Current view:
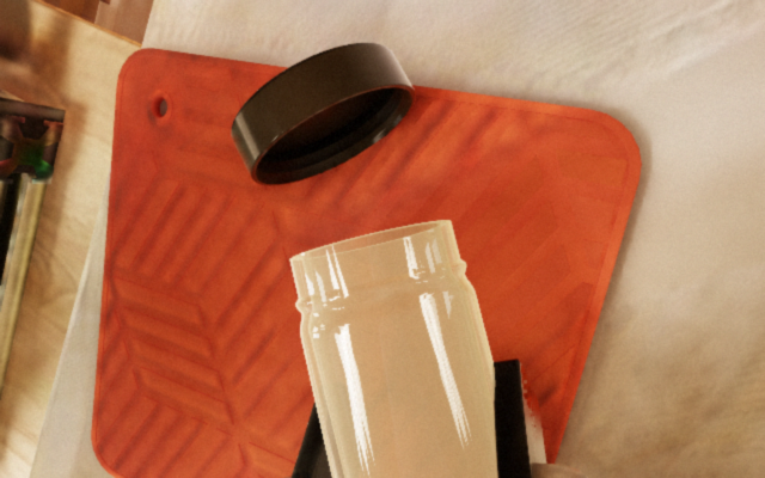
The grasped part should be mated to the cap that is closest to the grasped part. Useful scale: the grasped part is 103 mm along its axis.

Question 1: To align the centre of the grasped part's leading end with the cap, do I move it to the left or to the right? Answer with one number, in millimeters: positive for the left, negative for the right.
-4.5
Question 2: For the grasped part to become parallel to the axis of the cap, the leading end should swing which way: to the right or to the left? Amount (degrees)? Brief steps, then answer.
Leading end at (370, 240)
50 mm back along its center line: (414, 423)
If it were straight, that would be at (459, 406)
The difference has a component of 47.3 px to the left
At about 3.77 px/mm, that's 47.3 / 3.77 = 12.5 mm
Its tail end leans asin(12.5 / 50) = 14° that way, so its leading end points to the right
Answer: 14° left
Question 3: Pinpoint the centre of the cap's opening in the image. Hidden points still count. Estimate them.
(336, 140)
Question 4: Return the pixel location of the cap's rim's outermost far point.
(345, 161)
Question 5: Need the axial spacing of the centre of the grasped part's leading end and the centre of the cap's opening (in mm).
28.4
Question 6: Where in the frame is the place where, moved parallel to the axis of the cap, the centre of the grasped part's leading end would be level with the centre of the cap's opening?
(323, 151)
